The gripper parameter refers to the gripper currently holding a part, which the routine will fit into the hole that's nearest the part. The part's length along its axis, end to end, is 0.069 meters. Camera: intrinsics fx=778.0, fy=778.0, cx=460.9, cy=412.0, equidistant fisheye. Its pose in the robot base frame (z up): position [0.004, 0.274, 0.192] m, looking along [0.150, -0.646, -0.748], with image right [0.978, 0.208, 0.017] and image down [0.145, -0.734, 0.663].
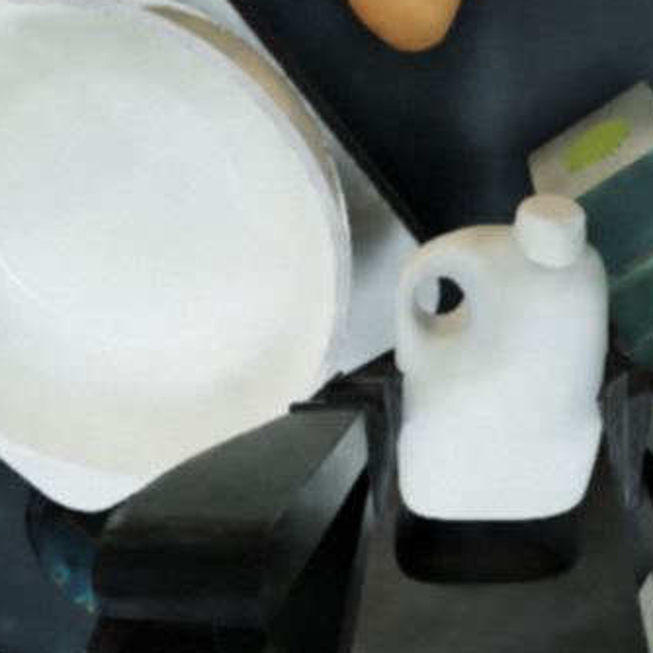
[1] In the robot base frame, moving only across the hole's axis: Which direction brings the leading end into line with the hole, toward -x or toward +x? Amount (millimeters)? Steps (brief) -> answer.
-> Move to the right ≈ -0.1 mm, along [0.98, 0.19, 0.09]
Move further from the camera ≈ -1.8 mm, along [0.09, 0.02, -1.00]
x: -0.1 × 0.98 + -1.8 × 0.09 = -0.3 mm
Answer: -x, 0.3 mm
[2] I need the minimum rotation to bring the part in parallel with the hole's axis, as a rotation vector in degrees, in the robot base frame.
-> [-2, 0, 1]
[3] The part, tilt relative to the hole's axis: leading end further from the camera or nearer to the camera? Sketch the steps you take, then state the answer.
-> If it were straight, the part would be seen about 44° from end-on
It's seen about 42° from end-on
Its back end leans 44 - 42 = 2° nearer to the camera, so its leading end points further from the camera
Answer: further
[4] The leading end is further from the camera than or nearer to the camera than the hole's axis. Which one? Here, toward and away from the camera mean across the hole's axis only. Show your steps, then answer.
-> Leading end at (492, 475), hole at (488, 533)
Gap along the axis ≈ 18.7 mm
Pushed straight in, it lands at (488, 527)
Its miss has a component of 5.5 px further from the camera
Scale that way ≈ 3.13 px/mm
Offset = 5.5 / 3.13 = 1.8 mm
Answer: further
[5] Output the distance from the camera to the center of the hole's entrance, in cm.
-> 19.0 cm
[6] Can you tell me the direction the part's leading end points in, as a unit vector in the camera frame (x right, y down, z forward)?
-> [-0.03, 0.72, 0.69]
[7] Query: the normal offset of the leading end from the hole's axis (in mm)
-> 1.8 mm
